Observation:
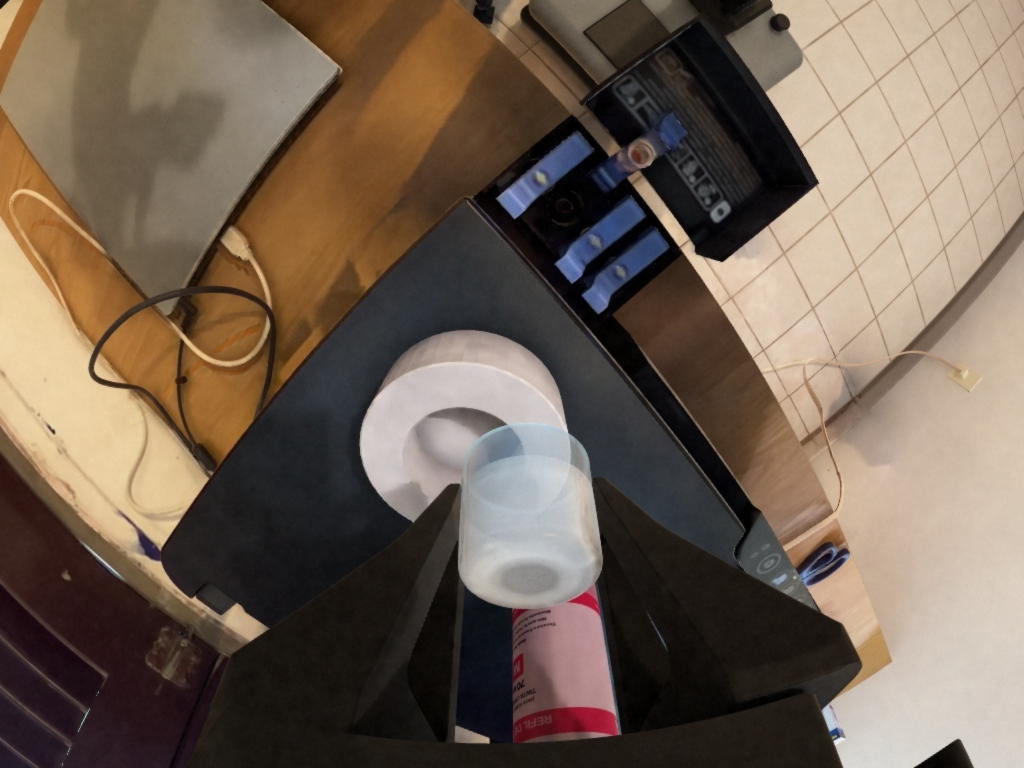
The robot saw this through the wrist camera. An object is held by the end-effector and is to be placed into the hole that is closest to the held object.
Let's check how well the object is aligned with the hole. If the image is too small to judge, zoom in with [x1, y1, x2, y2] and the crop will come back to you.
[400, 270, 780, 650]
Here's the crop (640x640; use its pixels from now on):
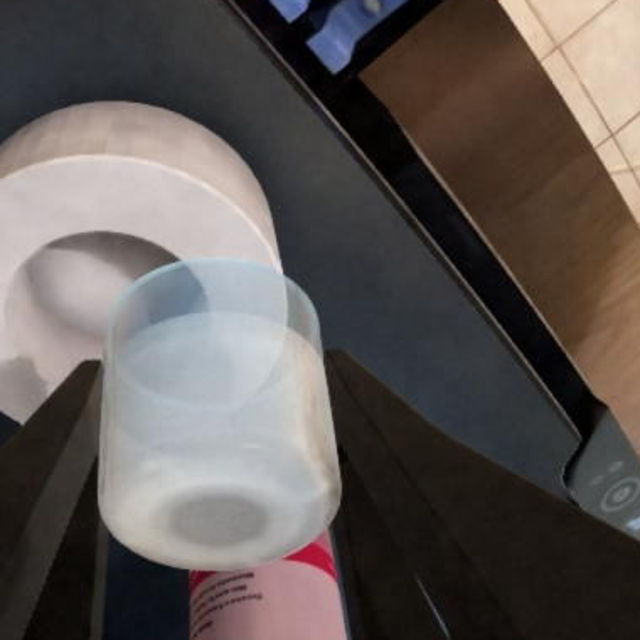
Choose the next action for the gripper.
Swing the object's back end 7° to the near side, pivoting on its leading end. Move the object 18.4 mm left and 8.1 mm to the far side. Then guide it straight in.
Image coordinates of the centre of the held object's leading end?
[211, 339]
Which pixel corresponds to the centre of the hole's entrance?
[106, 322]
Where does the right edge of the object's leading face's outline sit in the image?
[317, 341]
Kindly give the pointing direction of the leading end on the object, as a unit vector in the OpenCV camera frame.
[-0.01, -0.56, 0.83]
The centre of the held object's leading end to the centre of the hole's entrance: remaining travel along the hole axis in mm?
14.0 mm
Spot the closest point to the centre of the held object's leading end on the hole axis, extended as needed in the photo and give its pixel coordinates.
[99, 370]
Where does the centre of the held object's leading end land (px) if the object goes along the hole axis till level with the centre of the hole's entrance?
[209, 292]
